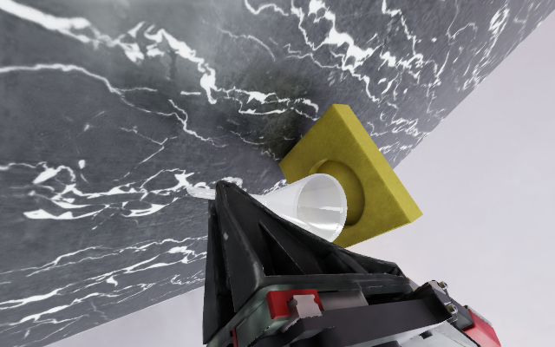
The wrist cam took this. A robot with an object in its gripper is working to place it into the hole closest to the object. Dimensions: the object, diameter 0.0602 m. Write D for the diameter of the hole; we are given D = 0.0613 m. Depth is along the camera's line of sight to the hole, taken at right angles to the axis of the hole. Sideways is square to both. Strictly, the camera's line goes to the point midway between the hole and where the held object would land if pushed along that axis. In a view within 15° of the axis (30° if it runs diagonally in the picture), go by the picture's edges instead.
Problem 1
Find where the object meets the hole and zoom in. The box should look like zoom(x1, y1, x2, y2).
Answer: zoom(140, 27, 460, 347)
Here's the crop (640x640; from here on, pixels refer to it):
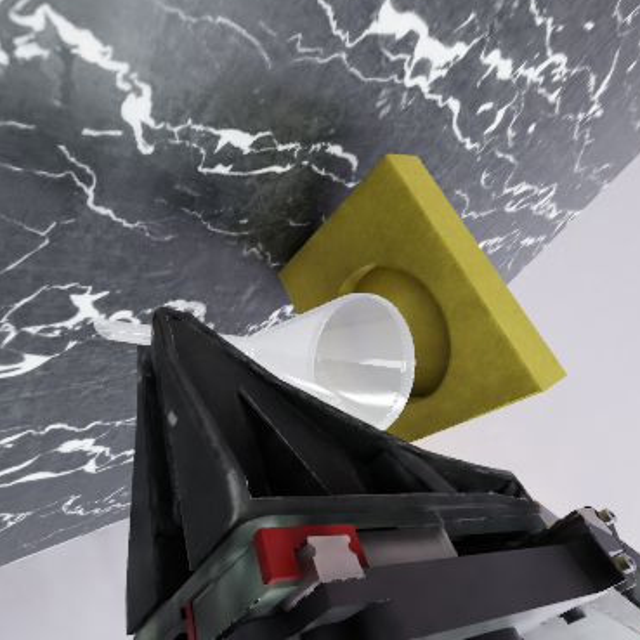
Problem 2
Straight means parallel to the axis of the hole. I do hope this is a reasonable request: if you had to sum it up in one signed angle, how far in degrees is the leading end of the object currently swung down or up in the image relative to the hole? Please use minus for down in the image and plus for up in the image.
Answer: -19°
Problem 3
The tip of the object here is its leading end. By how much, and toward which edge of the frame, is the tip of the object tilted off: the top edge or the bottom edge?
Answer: 19° toward the bottom edge
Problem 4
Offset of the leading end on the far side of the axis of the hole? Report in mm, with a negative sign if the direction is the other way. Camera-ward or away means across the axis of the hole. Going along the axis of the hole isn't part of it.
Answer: 9.6
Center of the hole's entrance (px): x=384, y=334
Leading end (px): x=357, y=363
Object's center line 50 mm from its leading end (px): x=258, y=350
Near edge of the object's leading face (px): x=414, y=346
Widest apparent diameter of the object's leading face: 144 px
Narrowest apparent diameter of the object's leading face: 102 px
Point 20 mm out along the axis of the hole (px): x=353, y=344
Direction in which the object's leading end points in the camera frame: [0.82, 0.18, 0.54]
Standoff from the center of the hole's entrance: 11.4 mm
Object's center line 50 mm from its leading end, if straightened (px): x=265, y=397
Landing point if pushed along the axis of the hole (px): x=374, y=357
